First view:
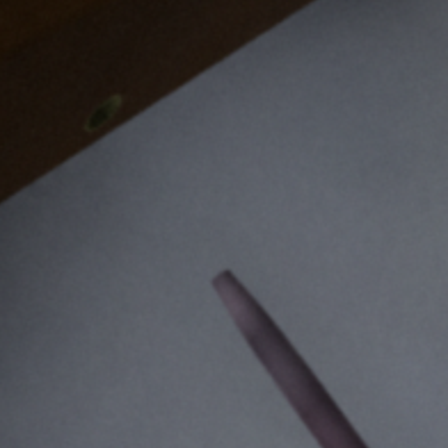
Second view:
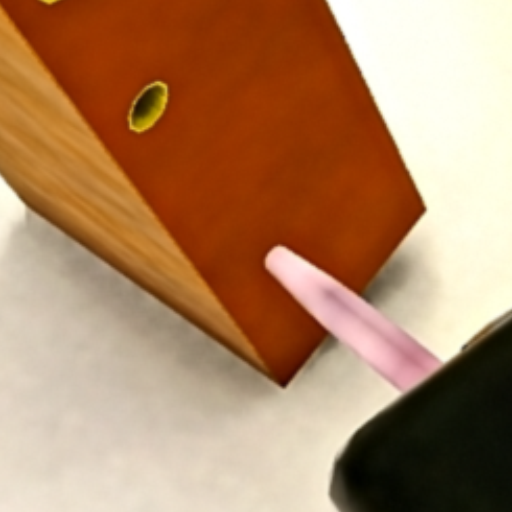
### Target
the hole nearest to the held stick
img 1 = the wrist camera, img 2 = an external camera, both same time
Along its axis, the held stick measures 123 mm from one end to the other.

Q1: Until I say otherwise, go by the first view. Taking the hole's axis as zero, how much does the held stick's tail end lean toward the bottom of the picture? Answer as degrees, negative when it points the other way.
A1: +10.2

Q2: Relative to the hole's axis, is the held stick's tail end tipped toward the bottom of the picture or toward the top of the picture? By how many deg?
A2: Down, 10.2°

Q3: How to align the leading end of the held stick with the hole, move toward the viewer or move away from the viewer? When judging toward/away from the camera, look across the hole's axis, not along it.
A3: Toward

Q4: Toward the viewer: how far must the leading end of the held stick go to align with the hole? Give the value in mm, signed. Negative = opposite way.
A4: +3.9

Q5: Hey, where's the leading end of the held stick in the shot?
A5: (220, 276)

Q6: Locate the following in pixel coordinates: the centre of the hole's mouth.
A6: (103, 113)

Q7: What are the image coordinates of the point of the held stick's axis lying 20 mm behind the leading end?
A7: (320, 414)

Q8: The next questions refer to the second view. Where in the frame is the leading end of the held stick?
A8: (275, 257)

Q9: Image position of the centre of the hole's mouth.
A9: (148, 106)

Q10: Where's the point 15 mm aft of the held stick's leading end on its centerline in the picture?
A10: (382, 345)

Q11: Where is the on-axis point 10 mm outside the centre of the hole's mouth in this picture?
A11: (223, 156)

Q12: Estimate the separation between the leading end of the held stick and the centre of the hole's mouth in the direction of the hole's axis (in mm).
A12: 21.9 mm

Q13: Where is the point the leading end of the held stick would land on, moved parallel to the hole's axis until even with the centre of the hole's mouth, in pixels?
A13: (107, 144)

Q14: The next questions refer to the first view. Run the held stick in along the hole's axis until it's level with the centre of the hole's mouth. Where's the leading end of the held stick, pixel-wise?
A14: (85, 147)

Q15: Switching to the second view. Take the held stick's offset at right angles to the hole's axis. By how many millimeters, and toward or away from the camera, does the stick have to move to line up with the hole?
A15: 2.5 mm away from the camera.

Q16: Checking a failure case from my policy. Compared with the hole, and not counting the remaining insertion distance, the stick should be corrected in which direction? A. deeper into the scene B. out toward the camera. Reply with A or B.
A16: A
